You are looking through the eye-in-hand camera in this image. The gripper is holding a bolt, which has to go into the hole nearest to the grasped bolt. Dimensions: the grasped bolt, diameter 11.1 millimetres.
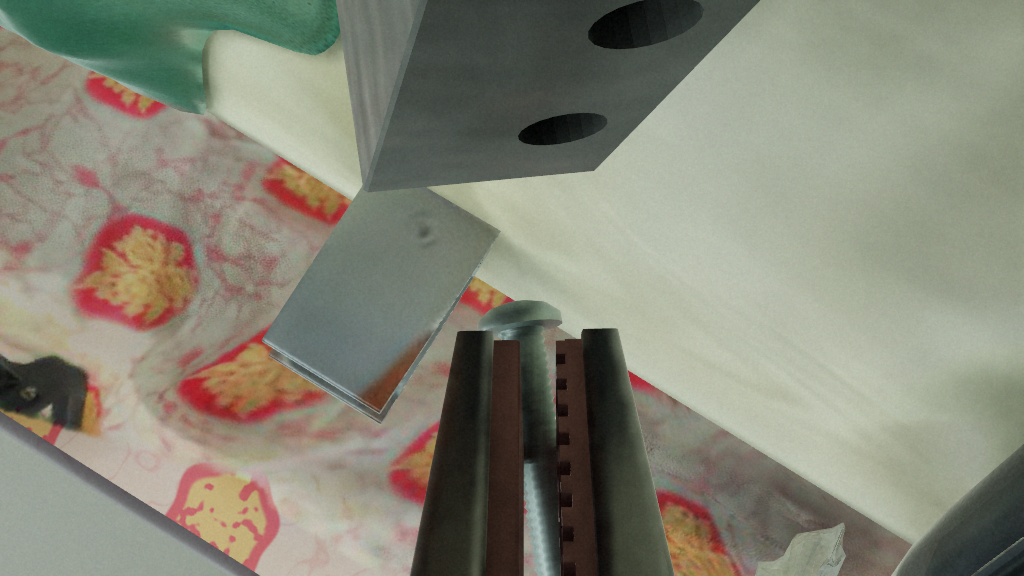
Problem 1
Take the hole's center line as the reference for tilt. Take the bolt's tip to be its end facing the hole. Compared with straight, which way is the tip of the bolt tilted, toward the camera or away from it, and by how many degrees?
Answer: Away from the camera, 2°
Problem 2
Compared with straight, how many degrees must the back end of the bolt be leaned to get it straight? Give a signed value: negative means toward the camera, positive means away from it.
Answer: +2°
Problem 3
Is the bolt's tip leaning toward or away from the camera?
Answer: It's leaning away from the camera.
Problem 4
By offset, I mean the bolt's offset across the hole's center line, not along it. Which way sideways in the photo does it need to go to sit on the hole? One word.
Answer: right
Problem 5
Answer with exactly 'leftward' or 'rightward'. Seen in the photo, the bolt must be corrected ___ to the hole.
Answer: rightward
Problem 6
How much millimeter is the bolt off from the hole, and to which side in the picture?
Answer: 9.9 mm to the left
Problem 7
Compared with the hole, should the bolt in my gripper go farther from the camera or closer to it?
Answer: It should go closer to the camera.
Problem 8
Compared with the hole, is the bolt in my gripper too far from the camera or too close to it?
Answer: It's too far from the camera.
